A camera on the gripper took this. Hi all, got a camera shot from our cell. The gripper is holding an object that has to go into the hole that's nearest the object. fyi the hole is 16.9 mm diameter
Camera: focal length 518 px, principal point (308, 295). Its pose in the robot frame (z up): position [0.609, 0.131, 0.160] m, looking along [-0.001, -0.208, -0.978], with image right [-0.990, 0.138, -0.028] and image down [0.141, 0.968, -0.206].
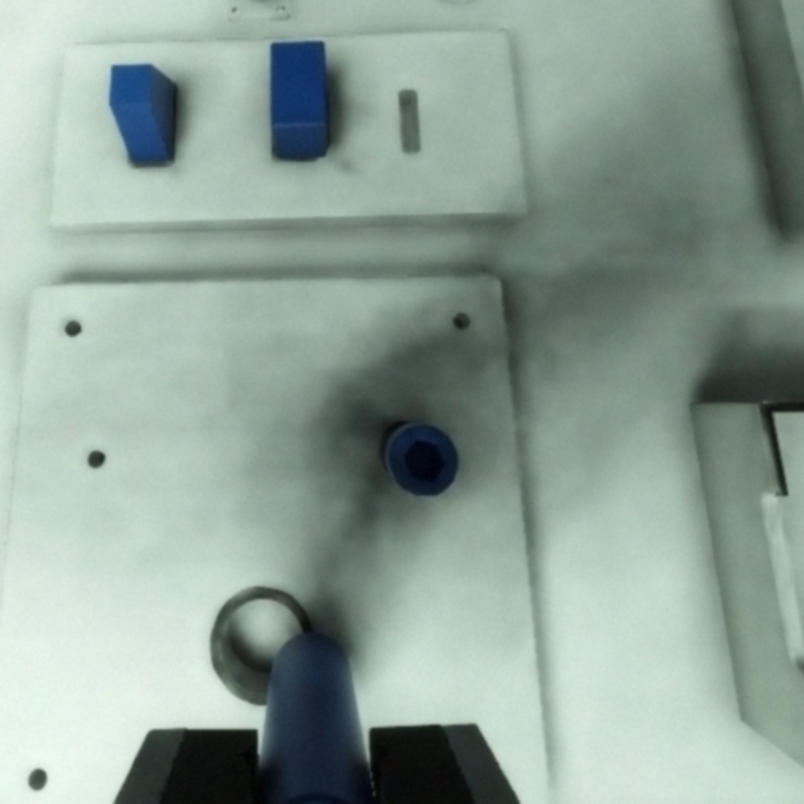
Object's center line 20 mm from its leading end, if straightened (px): (308, 739)
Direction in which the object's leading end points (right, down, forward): [0.00, 0.24, 0.97]
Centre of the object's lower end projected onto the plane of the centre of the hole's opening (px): (311, 673)

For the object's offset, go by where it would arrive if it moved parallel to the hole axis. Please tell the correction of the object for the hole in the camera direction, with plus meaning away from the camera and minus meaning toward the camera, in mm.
-3.4 mm

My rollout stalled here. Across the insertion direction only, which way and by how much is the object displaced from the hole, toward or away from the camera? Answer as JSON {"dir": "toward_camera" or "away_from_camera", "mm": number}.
{"dir": "away_from_camera", "mm": 3.4}
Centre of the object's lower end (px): (311, 676)

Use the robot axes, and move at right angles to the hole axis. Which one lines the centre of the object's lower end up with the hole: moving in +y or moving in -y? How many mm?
-y, 6.3 mm
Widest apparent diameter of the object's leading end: 92 px
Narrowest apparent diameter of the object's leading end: 80 px

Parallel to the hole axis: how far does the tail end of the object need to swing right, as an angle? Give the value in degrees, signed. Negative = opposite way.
-1.4

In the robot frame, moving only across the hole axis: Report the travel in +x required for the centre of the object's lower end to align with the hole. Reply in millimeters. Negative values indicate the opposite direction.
9.2
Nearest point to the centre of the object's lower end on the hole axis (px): (262, 647)

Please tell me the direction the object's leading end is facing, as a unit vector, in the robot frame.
[0.04, 0.03, -1.00]
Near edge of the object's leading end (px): (317, 631)

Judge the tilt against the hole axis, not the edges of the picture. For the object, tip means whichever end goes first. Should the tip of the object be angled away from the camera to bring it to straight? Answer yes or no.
no

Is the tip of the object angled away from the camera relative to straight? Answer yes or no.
yes
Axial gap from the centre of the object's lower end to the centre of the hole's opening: 1.2 mm

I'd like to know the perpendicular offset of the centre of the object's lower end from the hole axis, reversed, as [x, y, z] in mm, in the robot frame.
[9.2, -6.3, 0.0]
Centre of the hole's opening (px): (262, 644)
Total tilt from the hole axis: 2.8°
